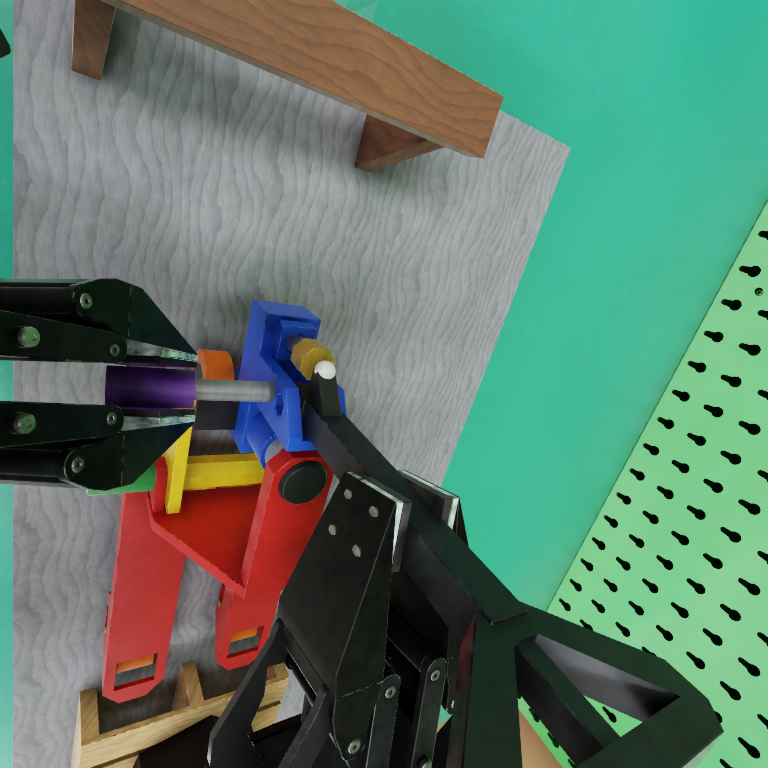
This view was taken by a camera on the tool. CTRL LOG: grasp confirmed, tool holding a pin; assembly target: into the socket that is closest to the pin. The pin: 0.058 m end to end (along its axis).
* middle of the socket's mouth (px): (278, 404)
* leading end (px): (273, 392)
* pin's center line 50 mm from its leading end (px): (132, 387)
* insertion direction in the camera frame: [0.83, 0.05, 0.55]
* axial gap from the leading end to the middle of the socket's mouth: 1.4 mm
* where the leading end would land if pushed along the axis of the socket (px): (276, 392)
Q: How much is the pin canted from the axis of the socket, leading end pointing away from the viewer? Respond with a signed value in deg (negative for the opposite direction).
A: -4
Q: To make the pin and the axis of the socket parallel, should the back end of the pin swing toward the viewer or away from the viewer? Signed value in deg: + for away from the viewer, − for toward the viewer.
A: -4
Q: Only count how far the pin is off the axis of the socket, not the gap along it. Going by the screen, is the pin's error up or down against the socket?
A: The error is up on the screen.
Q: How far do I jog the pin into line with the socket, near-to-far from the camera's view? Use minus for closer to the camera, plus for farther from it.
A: -2.7 mm
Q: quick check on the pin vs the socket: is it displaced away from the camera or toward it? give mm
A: away from the camera, 2.7 mm
